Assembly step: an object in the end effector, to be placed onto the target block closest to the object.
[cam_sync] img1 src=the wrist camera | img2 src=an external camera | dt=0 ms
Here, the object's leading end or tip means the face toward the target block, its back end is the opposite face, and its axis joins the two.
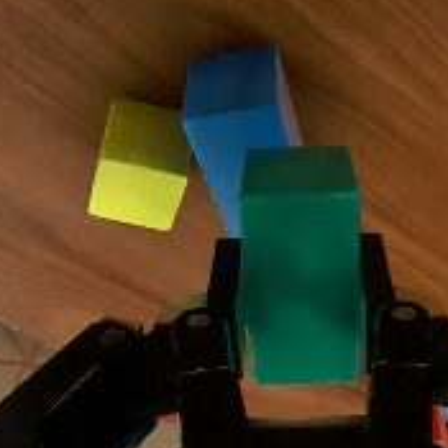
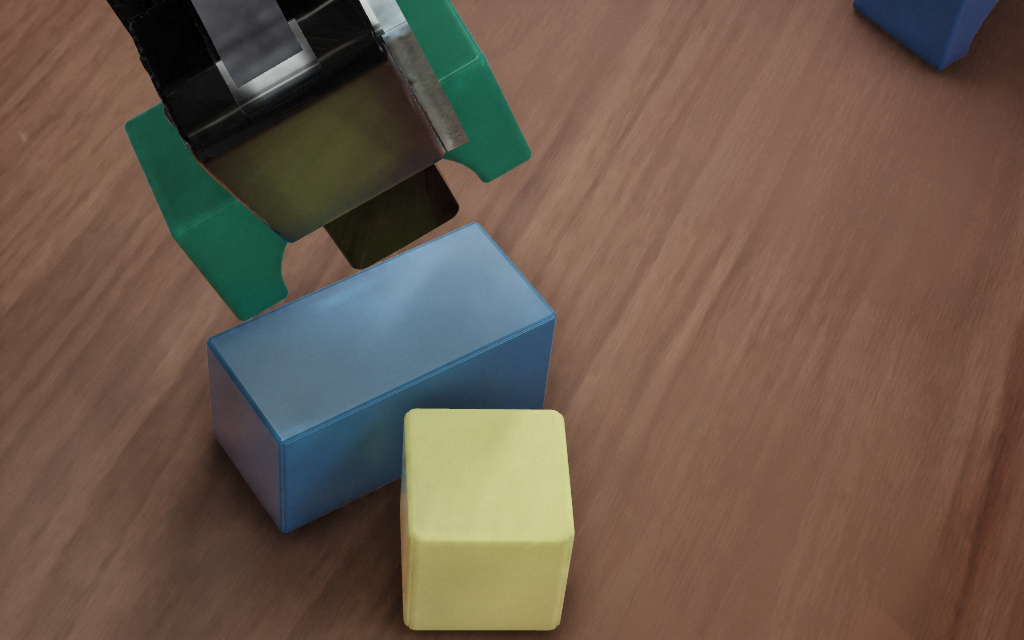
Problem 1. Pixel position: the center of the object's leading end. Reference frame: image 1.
[299, 240]
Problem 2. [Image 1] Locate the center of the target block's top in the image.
[252, 182]
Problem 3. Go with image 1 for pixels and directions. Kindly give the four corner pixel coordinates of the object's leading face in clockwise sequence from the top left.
[243, 146], [349, 143], [349, 321], [256, 325]
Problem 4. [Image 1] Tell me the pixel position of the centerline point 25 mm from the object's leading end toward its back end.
[301, 288]
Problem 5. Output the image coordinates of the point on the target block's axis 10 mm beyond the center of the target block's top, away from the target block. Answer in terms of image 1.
[252, 206]
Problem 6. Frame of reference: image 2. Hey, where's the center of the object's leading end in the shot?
[359, 187]
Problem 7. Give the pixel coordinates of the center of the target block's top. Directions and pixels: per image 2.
[383, 326]
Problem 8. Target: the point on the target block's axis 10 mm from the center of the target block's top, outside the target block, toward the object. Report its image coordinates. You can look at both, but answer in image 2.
[385, 291]
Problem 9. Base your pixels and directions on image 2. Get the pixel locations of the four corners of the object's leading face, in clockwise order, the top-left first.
[190, 213], [471, 53], [536, 159], [242, 326]
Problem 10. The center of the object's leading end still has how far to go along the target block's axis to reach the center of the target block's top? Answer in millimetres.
24 mm
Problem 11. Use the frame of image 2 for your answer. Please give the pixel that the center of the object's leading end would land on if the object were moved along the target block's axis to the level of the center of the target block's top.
[357, 273]
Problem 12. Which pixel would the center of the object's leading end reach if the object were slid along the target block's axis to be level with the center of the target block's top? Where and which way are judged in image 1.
[297, 180]
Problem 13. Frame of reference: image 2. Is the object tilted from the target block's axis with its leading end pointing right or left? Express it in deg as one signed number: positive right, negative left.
+21
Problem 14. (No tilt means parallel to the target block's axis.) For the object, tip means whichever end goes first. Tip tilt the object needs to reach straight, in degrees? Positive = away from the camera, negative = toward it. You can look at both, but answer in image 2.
-9°
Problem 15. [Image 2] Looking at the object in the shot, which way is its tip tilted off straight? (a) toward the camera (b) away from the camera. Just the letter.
b
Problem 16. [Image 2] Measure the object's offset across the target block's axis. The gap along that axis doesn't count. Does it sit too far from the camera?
Yes.
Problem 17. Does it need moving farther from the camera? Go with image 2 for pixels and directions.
No.
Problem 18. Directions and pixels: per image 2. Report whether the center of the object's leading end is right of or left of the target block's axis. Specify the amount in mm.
left, 5 mm
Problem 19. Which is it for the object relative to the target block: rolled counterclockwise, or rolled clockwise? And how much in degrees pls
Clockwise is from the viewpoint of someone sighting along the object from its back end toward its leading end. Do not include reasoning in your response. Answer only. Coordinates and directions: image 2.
clockwise, 10°
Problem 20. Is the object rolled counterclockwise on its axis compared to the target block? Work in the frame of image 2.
no
